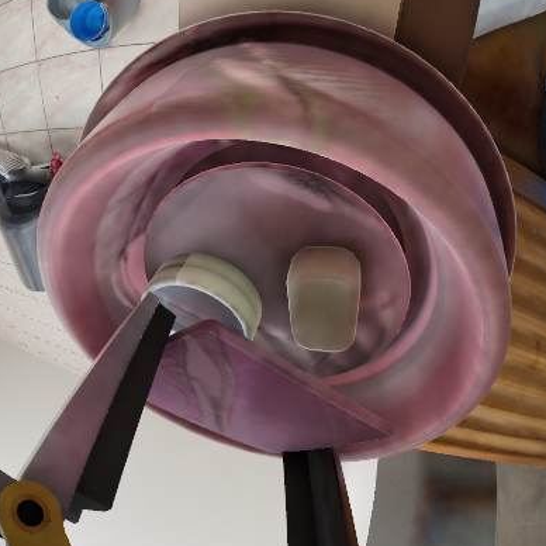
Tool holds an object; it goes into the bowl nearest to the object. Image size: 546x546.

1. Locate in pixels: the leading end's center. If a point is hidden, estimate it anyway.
(238, 395)
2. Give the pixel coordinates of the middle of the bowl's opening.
(241, 372)
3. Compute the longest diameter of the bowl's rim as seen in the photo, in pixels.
440
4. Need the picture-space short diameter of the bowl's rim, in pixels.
295
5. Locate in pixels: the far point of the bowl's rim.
(219, 439)
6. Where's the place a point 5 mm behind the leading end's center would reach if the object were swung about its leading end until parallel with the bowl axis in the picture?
(234, 407)
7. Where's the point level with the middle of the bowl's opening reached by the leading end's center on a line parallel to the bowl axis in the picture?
(240, 391)
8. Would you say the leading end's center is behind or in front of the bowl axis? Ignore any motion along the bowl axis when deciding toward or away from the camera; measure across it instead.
Behind
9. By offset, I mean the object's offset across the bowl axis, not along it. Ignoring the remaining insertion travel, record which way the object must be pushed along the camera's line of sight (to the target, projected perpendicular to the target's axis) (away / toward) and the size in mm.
Toward, 13.0 mm
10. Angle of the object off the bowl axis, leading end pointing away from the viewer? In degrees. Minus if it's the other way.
0
